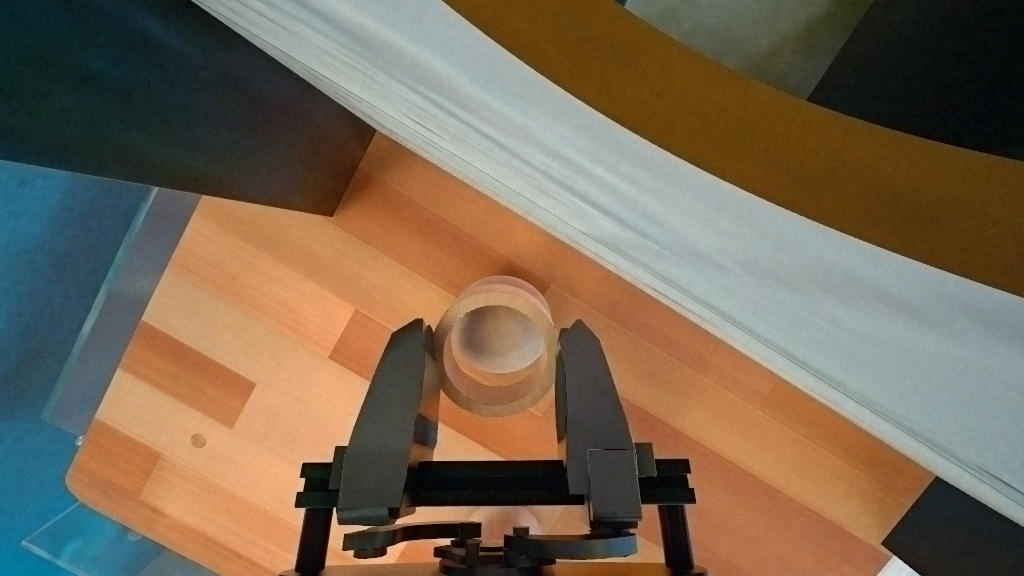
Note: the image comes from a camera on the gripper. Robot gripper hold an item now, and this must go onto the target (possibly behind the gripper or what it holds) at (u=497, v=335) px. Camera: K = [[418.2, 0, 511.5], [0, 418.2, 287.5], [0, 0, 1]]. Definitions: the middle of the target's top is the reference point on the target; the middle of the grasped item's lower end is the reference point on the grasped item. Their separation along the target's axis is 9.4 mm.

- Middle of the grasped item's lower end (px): (497, 342)
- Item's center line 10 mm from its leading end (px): (496, 350)
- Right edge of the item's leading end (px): (555, 351)
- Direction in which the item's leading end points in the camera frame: [0.01, -0.15, 0.99]
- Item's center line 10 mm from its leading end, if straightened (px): (495, 350)
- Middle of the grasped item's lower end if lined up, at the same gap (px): (496, 342)
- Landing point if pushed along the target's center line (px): (498, 335)
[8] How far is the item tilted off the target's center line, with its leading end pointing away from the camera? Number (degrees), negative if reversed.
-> -0.3
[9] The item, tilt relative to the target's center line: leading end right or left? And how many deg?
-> 0.2° left
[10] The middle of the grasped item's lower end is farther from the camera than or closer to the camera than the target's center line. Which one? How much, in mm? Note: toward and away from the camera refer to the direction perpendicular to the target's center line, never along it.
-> 0.2 mm closer
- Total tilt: 0.4°
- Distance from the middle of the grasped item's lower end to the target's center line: 0.3 mm
